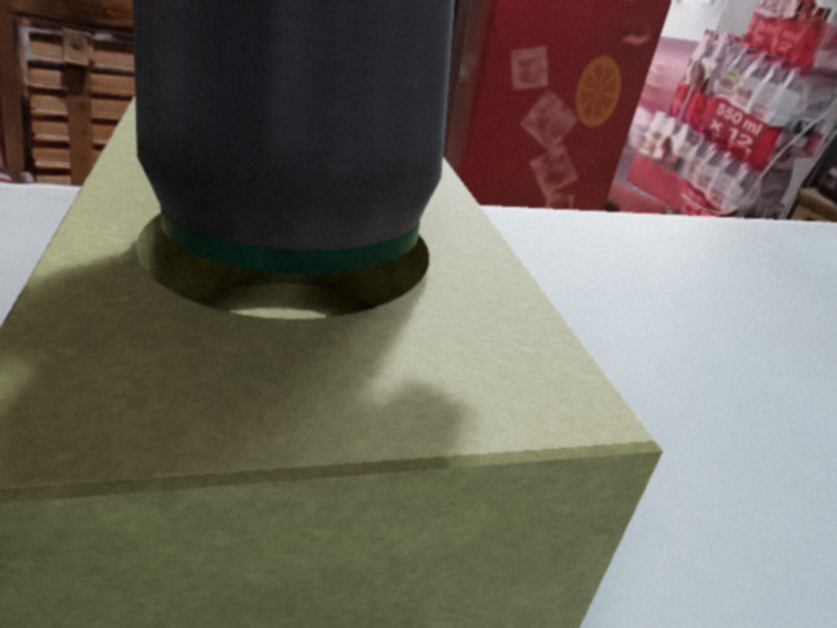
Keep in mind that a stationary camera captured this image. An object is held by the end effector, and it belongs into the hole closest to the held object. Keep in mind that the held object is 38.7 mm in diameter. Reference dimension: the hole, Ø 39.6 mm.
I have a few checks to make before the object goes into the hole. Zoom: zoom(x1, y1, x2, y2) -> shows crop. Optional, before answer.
zoom(70, 0, 590, 520)
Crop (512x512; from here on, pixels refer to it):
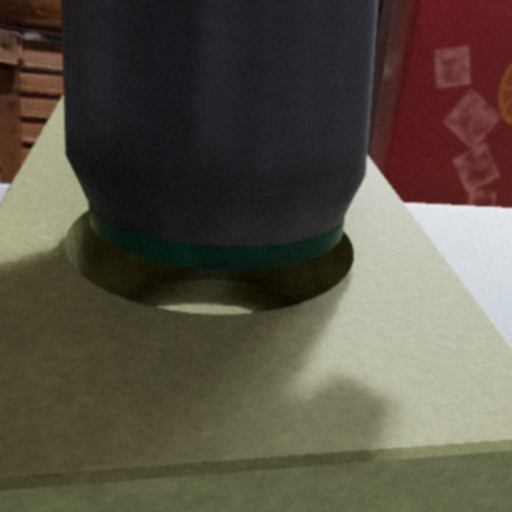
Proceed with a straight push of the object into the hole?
No. Swing the object's back end 4 deg to the near side, pivoting on its leading end. Move the object 0.6 mm left. Then push it straight in.
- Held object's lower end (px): (221, 218)
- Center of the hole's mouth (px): (216, 237)
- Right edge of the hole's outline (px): (352, 244)
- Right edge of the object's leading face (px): (341, 224)
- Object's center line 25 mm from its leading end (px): (226, 24)
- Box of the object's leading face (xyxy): [90, 181, 342, 269]
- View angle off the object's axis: 70 deg
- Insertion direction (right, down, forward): [-0.13, 0.84, 0.53]
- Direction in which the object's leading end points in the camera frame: [-0.12, 0.88, 0.46]
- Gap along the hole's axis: 2.9 mm
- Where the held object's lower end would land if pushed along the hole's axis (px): (220, 236)
